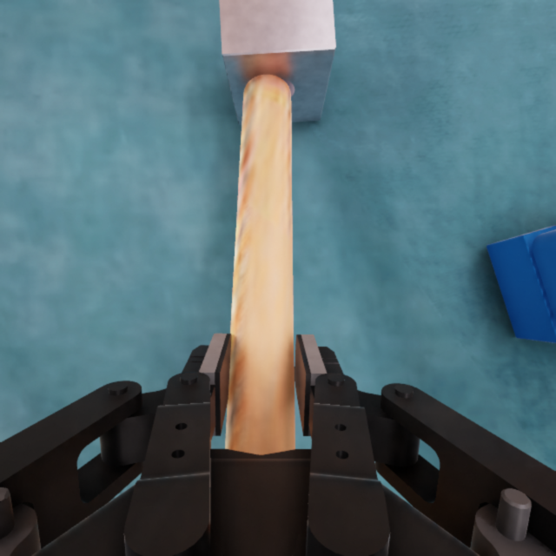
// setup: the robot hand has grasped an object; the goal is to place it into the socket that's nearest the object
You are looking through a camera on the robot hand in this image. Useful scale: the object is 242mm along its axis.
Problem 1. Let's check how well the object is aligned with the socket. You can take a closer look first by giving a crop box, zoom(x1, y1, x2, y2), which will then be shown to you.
zoom(130, 20, 400, 290)
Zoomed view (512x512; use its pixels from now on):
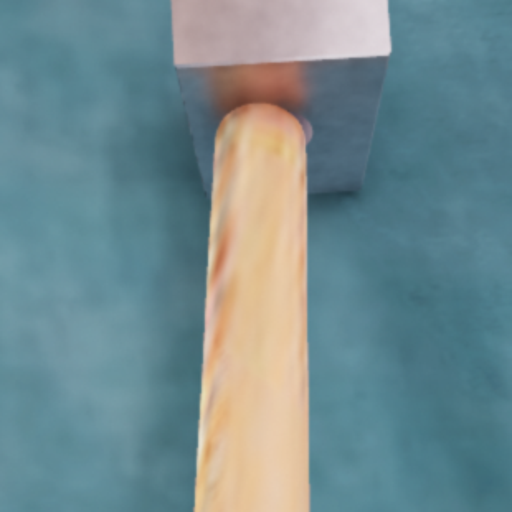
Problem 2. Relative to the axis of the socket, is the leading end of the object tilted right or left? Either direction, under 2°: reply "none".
right
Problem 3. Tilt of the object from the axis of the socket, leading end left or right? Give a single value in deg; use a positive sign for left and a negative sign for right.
-3.1
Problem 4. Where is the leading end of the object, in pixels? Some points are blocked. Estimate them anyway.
[260, 139]
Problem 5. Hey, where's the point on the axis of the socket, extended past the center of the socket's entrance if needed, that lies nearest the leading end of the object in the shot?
[266, 149]
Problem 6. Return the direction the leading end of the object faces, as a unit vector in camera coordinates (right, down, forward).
[0.00, -0.92, 0.40]
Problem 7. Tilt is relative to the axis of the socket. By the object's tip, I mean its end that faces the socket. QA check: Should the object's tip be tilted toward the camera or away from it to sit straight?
The tip should be tilted 20.0° toward the camera.
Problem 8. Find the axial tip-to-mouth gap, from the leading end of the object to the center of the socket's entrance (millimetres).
4.3 mm
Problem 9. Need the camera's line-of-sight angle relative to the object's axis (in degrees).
41.2°
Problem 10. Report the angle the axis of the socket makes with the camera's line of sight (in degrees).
60.9°
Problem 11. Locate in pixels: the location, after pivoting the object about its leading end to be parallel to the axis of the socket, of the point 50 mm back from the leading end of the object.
[270, 307]
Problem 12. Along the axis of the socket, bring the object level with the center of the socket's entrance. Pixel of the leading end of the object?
[259, 125]
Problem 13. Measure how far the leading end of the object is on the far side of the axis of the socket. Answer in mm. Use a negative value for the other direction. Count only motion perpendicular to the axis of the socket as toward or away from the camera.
-5.7
